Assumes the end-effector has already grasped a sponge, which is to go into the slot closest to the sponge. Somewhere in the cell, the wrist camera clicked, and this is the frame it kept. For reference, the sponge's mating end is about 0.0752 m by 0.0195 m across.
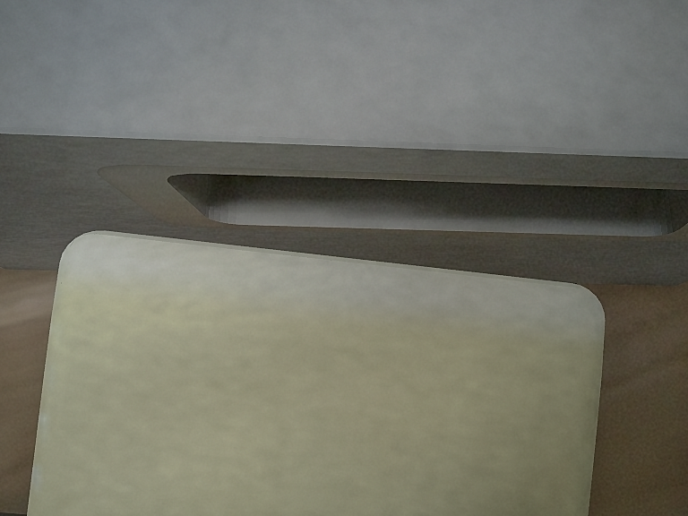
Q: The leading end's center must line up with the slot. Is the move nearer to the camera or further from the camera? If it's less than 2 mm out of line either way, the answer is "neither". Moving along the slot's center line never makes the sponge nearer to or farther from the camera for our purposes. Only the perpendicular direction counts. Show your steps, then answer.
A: Leading end at [351, 259], slot at [446, 208]
Gap along the axis ≈ 7.8 mm
Pushed straight in, it lands at [352, 207]
Its miss has a component of 3.3 px nearer to the camera
Scale that way ≈ 2.25 px/mm
Offset = 3.3 / 2.25 = 1.5 mm
Answer: neither

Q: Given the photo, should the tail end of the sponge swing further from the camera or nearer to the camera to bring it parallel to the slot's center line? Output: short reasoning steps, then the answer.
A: If it were straight, the sponge would be seen about 75° from end-on
It's seen about 87° from end-on
Its tail end leans 87 - 75 = 12° further from the camera, so its leading end points nearer to the camera
Answer: nearer

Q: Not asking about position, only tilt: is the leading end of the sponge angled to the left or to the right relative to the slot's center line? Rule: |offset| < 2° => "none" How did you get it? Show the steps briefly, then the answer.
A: Leading end at [351, 259]
30 mm back along its center line: [328, 472]
If it were straight, that would be at [349, 482]
The difference has a component of 25.3 px to the left
At about 7.39 px/mm, that's 25.3 / 7.39 = 3.4 mm
Its tail end leans asin(3.4 / 30) = 7° that way, so its leading end points to the right
Answer: right

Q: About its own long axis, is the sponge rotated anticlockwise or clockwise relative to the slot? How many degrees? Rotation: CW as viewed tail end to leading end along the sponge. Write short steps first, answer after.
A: Across its leading end, its midline runs from [98, 230] to [590, 286]
Matched to the slot, that would run from [101, 231] to [594, 286]
So it's rolled about 2° clockwise
Answer: clockwise, 2°
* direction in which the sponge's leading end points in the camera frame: [0.11, -0.99, 0.05]
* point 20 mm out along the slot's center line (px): [450, 347]
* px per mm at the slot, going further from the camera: 2.3
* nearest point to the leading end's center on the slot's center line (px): [448, 260]
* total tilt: 13°
